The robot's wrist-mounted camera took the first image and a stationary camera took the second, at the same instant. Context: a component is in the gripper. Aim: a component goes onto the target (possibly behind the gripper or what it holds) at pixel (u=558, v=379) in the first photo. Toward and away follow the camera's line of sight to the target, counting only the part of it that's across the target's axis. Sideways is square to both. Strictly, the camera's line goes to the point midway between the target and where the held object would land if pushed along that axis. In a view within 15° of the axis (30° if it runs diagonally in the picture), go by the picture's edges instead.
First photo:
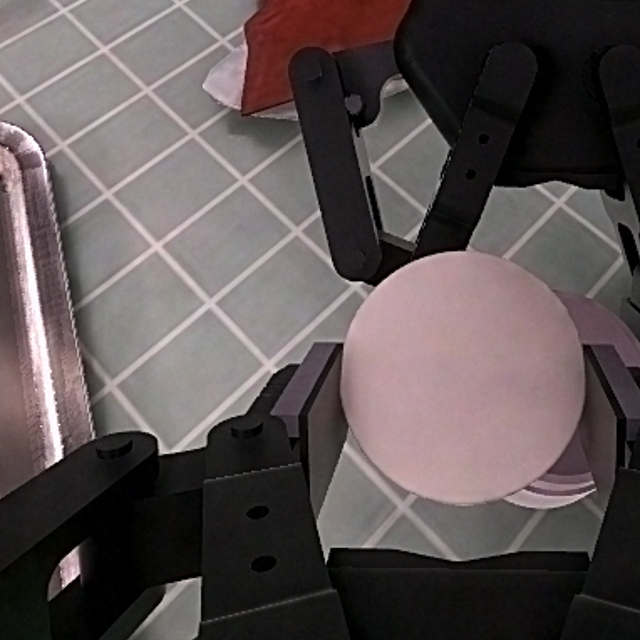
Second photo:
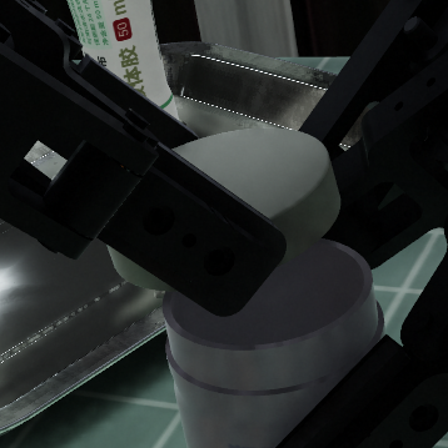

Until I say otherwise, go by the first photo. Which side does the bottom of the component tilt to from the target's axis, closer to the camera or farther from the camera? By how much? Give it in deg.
farther, 6°

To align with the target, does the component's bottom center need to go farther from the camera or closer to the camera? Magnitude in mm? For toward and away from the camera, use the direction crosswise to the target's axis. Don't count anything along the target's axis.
farther, 10.8 mm

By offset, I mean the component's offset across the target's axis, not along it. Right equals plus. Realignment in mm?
20.0 mm

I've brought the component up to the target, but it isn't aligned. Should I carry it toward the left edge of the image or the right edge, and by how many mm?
The right edge, 20.0 mm

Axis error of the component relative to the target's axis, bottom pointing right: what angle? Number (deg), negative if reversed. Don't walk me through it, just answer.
1

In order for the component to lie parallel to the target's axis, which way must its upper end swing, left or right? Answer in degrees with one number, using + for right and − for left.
1

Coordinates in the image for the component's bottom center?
(462, 376)

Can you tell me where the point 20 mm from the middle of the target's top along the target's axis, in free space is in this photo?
(575, 354)

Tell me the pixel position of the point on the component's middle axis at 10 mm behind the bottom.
(462, 368)

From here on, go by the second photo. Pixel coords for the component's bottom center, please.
(225, 227)

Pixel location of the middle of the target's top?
(266, 289)

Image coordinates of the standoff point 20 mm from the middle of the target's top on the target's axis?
(250, 208)

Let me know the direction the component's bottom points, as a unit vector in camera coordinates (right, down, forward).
[0.28, 0.84, 0.46]

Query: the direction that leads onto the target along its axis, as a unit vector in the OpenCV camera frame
[0.19, 0.84, 0.50]

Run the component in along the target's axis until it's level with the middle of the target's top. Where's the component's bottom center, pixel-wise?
(228, 244)

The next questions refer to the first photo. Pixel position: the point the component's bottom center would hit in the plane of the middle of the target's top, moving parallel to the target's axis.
(461, 381)

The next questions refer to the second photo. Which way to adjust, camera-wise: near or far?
Near.

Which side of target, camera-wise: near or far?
Far.
